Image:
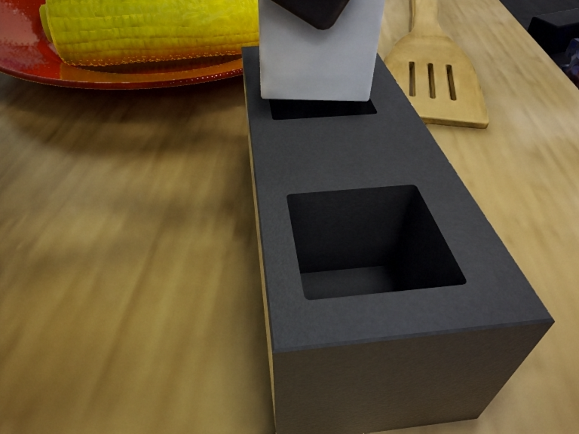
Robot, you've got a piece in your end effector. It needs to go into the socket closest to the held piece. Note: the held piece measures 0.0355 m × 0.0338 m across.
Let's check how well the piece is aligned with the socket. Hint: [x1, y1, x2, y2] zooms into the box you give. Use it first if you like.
[200, 0, 440, 240]
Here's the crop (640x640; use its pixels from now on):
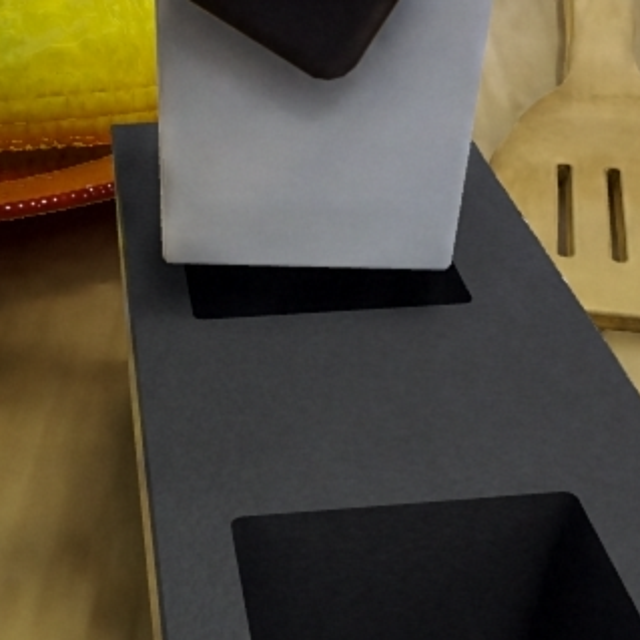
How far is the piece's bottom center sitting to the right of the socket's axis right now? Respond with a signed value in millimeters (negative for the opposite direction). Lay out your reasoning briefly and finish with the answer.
Bottom at [303, 207], socket at [312, 246]
Gap along the axis ≈ 6.1 mm
Pushed straight in, it lands at [301, 249]
Its miss has a component of 11.1 px to the left
Scale that way ≈ 7.28 px/mm
Offset = 11.1 / 7.28 = 1.5 mm
Final answer: -1.5
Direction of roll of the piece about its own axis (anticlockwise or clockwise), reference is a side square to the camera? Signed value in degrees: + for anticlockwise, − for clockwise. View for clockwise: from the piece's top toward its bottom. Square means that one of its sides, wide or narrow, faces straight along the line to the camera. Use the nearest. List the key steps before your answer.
Across its bottom, its midline runs from [170, 204] to [436, 210]
Square to the camera, that would run from [171, 201] to [437, 213]
So it's rolled about 3° anticlockwise
Final answer: 3
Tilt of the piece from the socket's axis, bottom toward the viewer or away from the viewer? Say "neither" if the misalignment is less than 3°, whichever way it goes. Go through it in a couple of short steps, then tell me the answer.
If it were straight, the piece would be seen about 64° from end-on
It's seen about 65° from end-on
Its top leans 65 - 64 = 1° away from the viewer, so its bottom points toward the viewer
Final answer: neither
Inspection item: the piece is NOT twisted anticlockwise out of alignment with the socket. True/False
True
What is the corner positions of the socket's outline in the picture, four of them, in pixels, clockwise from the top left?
[171, 197], [412, 184], [475, 303], [193, 320]
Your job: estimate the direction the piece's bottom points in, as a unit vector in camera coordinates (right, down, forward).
[-0.02, 0.72, 0.69]
